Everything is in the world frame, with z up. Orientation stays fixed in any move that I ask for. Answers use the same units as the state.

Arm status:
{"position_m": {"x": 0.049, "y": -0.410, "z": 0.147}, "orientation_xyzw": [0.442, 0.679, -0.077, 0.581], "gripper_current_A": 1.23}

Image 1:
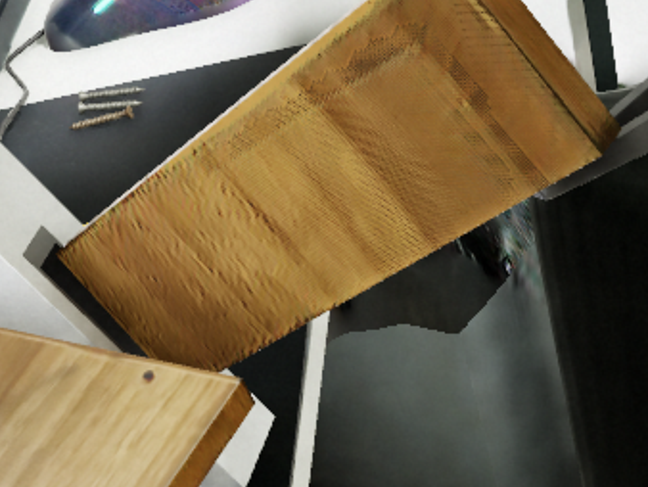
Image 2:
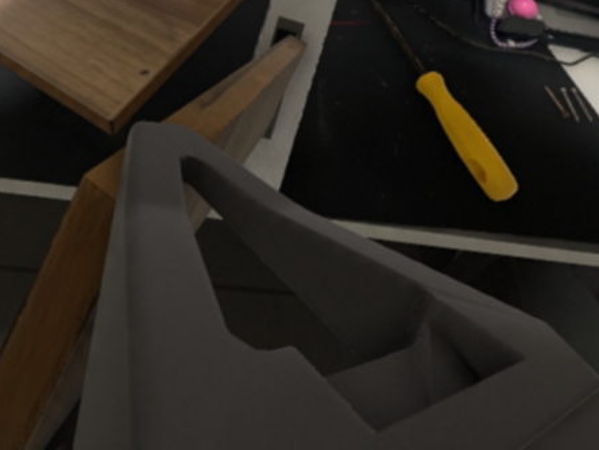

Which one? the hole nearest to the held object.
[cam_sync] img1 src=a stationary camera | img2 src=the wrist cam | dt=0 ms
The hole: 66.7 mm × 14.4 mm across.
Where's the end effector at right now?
{"x": 0.049, "y": -0.410, "z": 0.147}
